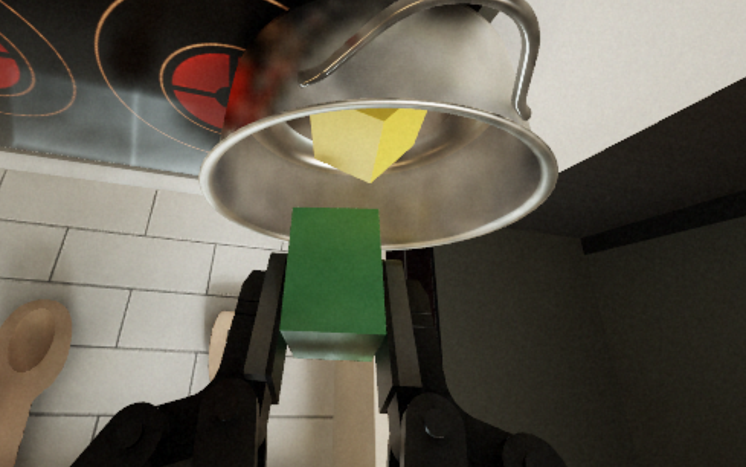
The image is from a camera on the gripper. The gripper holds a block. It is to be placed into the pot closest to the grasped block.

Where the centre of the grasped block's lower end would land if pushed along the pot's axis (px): (336, 202)
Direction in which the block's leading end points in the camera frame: [0.05, -0.83, 0.55]
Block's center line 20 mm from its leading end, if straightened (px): (333, 295)
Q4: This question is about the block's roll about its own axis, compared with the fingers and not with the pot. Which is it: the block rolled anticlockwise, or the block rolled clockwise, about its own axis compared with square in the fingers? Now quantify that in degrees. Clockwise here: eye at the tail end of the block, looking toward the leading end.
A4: Anticlockwise, 2°
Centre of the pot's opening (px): (366, 208)
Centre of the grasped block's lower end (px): (335, 237)
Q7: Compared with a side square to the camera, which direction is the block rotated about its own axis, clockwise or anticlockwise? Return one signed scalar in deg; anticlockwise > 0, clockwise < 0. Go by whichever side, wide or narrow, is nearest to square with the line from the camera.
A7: 0
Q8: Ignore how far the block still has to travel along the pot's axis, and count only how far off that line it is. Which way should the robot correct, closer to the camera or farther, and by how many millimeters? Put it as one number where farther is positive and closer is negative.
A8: +6 mm
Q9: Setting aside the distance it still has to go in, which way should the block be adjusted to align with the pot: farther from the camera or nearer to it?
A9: Farther
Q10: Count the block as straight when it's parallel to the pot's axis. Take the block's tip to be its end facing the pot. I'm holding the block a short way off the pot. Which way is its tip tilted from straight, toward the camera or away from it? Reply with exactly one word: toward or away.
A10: away
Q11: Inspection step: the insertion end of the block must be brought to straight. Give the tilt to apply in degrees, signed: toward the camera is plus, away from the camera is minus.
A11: 11°
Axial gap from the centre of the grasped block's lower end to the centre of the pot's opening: 13 mm
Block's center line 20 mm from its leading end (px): (333, 292)
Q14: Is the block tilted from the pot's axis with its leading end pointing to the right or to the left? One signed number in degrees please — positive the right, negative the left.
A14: -1
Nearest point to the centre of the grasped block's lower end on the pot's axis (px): (366, 242)
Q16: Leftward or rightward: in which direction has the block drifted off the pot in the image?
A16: Leftward
